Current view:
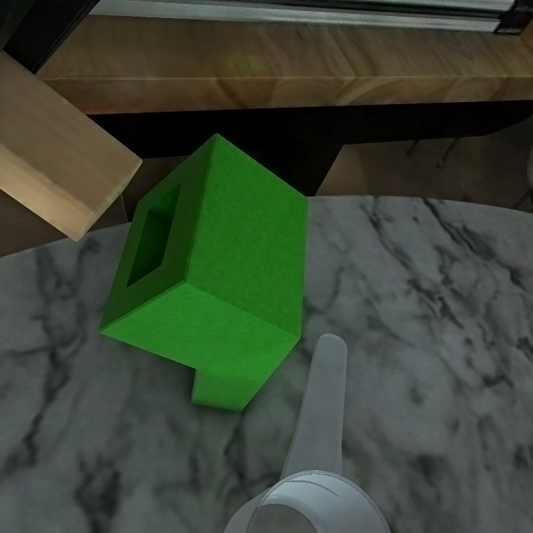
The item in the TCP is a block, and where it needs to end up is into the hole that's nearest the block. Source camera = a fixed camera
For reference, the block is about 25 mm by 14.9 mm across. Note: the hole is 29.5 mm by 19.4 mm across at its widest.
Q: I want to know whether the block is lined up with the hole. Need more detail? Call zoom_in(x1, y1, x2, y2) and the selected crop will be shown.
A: zoom_in(0, 80, 330, 410)
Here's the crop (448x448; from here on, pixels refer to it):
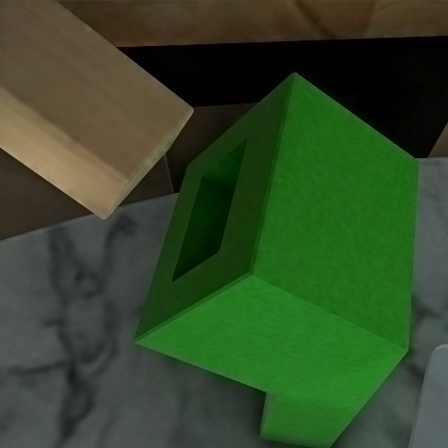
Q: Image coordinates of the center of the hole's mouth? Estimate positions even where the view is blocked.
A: [210, 209]
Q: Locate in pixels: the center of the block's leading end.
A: [151, 163]
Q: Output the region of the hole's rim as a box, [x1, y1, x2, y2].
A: [171, 137, 248, 283]
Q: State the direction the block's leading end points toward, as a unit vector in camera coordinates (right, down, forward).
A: [0.76, 0.59, 0.25]
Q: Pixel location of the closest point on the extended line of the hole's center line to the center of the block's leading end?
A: [141, 173]
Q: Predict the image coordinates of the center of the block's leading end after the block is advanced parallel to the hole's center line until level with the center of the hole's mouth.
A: [220, 201]
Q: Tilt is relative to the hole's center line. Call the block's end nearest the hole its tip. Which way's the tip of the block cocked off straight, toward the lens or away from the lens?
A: Toward
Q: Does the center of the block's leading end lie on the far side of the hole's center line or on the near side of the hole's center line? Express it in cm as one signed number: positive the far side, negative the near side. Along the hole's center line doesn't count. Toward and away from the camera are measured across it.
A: -0.32
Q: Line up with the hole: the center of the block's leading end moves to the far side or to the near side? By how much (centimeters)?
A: Far side, 0.32 cm
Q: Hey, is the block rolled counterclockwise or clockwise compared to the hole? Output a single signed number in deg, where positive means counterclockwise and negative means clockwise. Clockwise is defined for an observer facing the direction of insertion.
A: 1.4
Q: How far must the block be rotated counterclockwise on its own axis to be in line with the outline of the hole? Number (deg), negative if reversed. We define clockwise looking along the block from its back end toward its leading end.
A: -1.4
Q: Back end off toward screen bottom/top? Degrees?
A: Toward screen top, 8.8°
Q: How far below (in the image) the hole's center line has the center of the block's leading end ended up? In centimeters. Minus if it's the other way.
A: -0.25
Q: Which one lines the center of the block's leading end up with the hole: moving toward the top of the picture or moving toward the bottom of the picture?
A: Down
